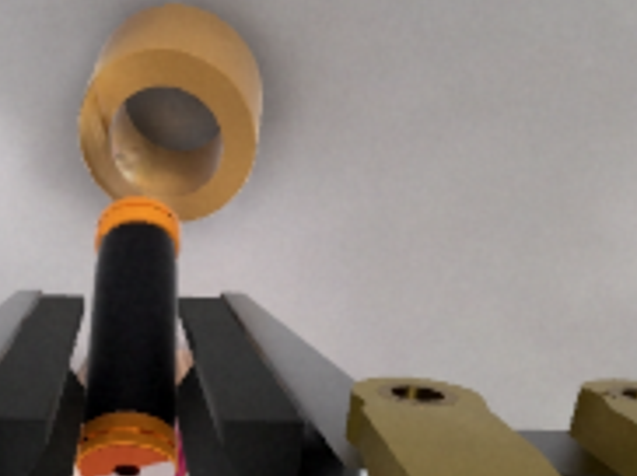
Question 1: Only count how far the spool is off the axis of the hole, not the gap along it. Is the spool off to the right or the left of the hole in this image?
The left
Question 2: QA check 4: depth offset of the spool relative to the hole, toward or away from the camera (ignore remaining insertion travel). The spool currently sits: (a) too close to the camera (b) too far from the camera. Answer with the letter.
a
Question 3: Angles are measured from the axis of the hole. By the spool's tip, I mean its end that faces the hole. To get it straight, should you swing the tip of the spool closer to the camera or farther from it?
farther
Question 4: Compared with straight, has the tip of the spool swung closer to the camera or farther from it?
closer
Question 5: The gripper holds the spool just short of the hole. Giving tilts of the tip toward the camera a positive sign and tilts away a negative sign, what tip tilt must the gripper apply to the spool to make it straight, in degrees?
-3°
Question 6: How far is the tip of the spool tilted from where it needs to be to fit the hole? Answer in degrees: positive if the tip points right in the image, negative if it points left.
-8°
